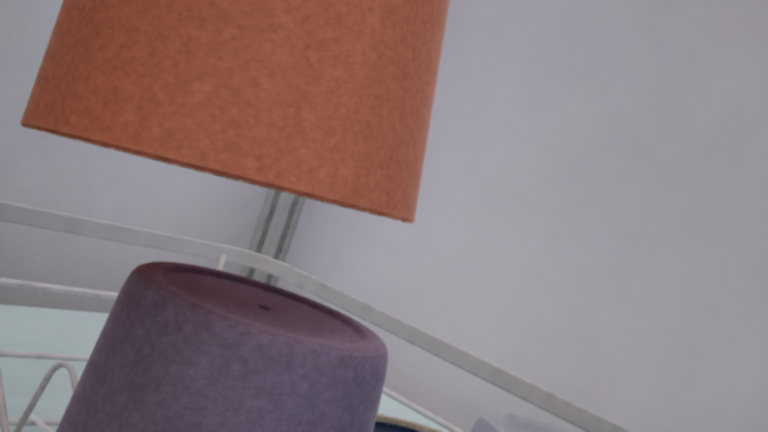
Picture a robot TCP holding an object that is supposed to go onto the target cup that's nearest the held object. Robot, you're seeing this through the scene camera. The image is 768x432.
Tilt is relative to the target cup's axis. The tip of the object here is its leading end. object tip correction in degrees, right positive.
-4.5
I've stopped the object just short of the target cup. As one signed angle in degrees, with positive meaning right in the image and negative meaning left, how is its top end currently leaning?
-4.5°
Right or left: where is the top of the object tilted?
left
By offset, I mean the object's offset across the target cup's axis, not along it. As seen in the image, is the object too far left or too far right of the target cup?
Too far left
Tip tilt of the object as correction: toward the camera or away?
As correction, the tip should be tilted 3.7° away from the camera.
